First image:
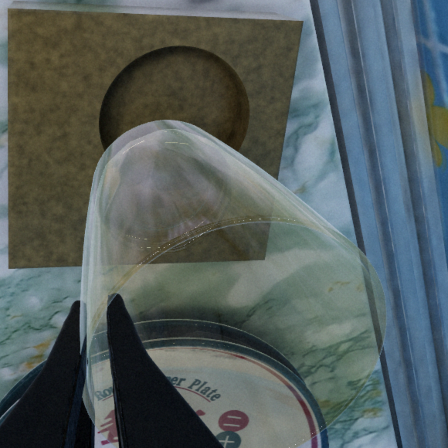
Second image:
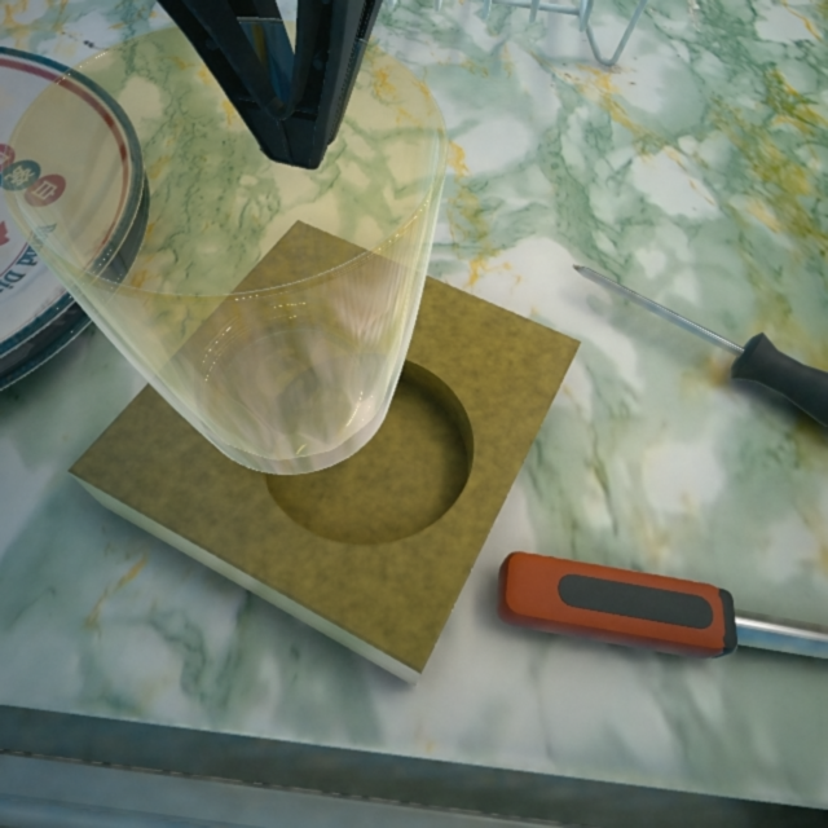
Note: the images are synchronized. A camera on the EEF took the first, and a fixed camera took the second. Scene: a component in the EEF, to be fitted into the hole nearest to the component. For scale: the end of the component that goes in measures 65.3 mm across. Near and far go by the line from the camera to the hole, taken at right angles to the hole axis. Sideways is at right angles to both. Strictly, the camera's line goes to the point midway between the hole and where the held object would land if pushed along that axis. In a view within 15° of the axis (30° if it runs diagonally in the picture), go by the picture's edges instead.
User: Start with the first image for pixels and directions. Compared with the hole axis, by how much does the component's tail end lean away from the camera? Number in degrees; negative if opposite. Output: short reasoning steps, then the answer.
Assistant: Leading end at (160, 182)
50 mm back along its center line: (192, 254)
If it were straight, that would be at (191, 252)
The difference has a component of 2.2 px away from the camera
At about 2.44 px/mm, that's 2.2 / 2.44 = 0.9 mm
Its tail end leans asin(0.9 / 50) = 1° that way, so its leading end points toward the camera
Answer: +1
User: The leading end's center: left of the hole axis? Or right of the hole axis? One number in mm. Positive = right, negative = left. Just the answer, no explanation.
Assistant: -18.6
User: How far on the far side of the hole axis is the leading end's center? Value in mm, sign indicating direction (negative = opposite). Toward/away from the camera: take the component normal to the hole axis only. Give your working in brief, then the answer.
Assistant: The first image: leading end at (160, 182), hole at (175, 121)
The second image: leading end at (296, 390), hole at (367, 440)
Let g be the gap along the axis, d the offset away from the first image's camera, and s the offset to the right in the first image
s ≈ -18.6 mm
In the first image it looks 18.5 mm out along the axis: 0.43 g + 0.9 d + 0.1 s = 18.5
In the second image it looks -22.3 mm across the axis (right is positive): -1.0 d = -22.3
Solving: g = 0.7 mm, d = 22.3 mm
Answer: +22.3
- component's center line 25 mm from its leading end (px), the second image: (284, 343)
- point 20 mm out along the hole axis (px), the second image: (366, 407)
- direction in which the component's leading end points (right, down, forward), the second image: [-0.04, 0.50, 0.86]
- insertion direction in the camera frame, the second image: [-0.05, 0.50, 0.86]
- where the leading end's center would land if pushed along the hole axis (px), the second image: (296, 391)
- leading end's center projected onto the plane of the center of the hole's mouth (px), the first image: (160, 181)
